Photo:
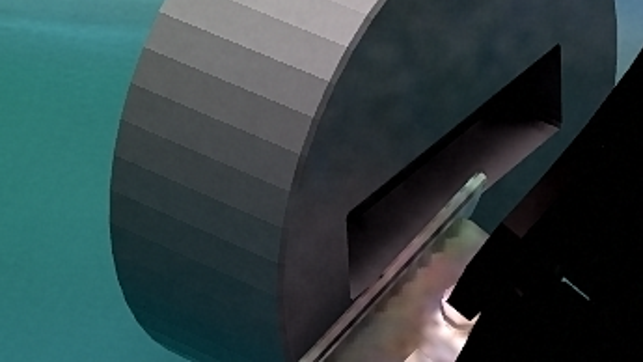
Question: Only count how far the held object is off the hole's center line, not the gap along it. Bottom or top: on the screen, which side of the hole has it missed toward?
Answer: bottom
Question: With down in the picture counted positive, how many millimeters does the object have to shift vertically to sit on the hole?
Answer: -20 mm
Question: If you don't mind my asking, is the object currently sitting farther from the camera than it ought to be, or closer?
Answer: closer
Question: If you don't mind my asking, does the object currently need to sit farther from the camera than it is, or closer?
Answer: farther
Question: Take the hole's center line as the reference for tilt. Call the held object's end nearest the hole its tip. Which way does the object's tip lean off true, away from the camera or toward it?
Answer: Toward
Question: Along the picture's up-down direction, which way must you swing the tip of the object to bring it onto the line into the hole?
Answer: Downward
